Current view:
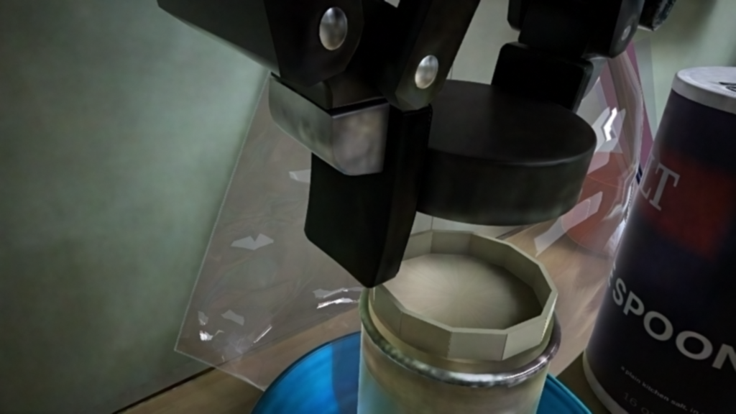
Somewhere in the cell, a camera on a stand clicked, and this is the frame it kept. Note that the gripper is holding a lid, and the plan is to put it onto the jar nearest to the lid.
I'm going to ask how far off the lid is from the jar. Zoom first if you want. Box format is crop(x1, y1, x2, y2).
crop(230, 0, 580, 350)
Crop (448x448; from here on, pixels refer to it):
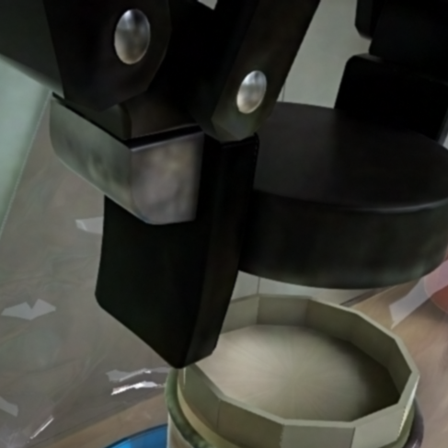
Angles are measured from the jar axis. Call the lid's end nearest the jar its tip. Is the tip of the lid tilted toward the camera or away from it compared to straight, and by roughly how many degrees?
Away from the camera, 3°
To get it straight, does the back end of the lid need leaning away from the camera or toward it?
Away from the camera
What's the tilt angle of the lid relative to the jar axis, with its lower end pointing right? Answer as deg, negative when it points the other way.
-3
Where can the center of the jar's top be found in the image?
(297, 349)
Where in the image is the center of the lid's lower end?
(297, 212)
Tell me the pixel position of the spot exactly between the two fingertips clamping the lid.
(260, 288)
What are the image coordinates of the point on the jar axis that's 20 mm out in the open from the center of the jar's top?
(313, 255)
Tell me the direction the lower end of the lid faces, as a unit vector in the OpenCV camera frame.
[-0.09, 0.86, 0.50]
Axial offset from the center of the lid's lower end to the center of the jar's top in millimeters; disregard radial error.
27 mm
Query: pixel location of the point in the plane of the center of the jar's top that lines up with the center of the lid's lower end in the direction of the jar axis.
(278, 343)
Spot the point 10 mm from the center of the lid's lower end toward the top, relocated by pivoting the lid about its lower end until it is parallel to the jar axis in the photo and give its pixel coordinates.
(305, 156)
